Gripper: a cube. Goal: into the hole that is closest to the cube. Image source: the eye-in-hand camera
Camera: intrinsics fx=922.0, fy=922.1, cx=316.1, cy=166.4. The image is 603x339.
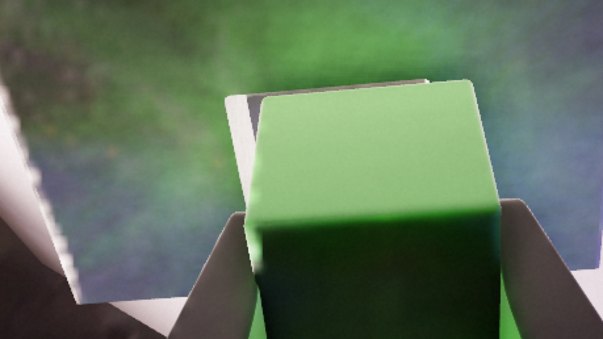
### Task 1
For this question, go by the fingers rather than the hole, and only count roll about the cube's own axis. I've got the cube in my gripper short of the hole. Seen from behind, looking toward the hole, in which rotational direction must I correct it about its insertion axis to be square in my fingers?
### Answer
Clockwise
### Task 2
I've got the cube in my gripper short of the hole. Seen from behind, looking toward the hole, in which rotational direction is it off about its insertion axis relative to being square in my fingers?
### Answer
Counter-clockwise
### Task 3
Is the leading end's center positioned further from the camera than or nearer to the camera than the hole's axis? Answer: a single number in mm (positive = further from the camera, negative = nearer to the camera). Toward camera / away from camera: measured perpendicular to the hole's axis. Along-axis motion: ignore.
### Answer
-3
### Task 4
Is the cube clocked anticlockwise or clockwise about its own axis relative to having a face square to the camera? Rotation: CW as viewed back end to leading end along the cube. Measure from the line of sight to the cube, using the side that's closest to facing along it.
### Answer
anticlockwise
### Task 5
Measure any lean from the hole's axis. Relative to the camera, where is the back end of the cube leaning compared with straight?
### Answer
Toward the camera
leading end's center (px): [373, 171]
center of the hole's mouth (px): [336, 169]
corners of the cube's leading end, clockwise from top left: [260, 94], [472, 76], [475, 241], [288, 254]
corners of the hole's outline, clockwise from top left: [222, 96], [430, 78], [438, 235], [255, 248]
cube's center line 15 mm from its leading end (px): [376, 242]
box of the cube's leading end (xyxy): [260, 76, 475, 254]
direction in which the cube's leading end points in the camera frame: [0.02, -0.57, 0.82]
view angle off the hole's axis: 37°
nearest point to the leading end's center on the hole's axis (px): [336, 189]
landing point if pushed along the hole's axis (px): [372, 151]
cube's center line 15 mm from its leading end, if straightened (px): [376, 245]
